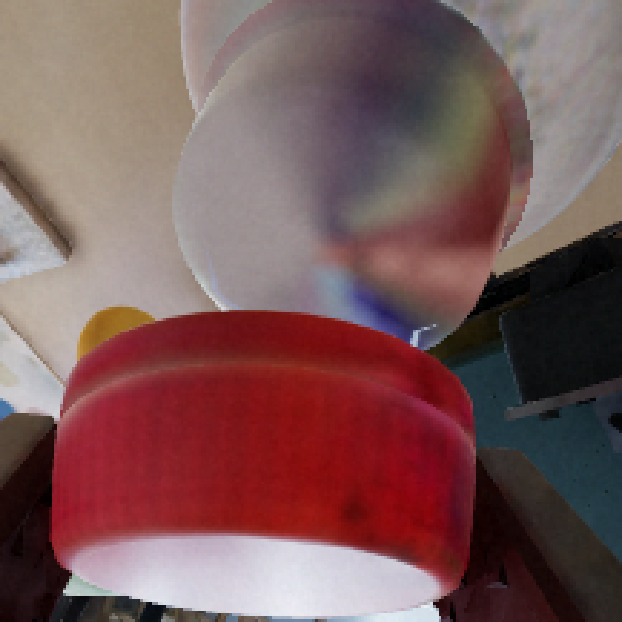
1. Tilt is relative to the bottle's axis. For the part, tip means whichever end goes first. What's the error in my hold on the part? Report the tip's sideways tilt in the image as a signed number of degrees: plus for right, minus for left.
-17°
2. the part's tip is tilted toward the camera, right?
yes
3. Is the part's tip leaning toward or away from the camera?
It's leaning toward the camera.
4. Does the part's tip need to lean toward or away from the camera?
It needs to lean away from the camera.
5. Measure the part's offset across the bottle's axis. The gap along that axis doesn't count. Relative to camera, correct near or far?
Near
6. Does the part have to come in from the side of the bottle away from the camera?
Yes
